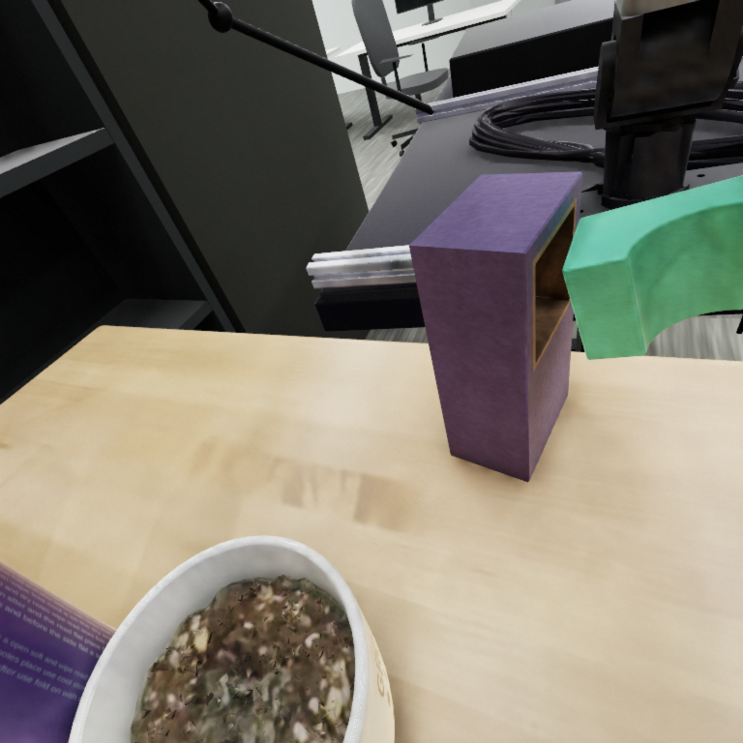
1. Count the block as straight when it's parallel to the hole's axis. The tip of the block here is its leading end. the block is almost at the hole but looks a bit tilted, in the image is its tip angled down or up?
its tip is angled down.
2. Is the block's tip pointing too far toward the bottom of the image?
Yes
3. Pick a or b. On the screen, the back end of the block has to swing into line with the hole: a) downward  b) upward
a
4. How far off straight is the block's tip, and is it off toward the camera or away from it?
2°, away from the camera
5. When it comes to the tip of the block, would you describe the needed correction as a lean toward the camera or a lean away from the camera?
Toward
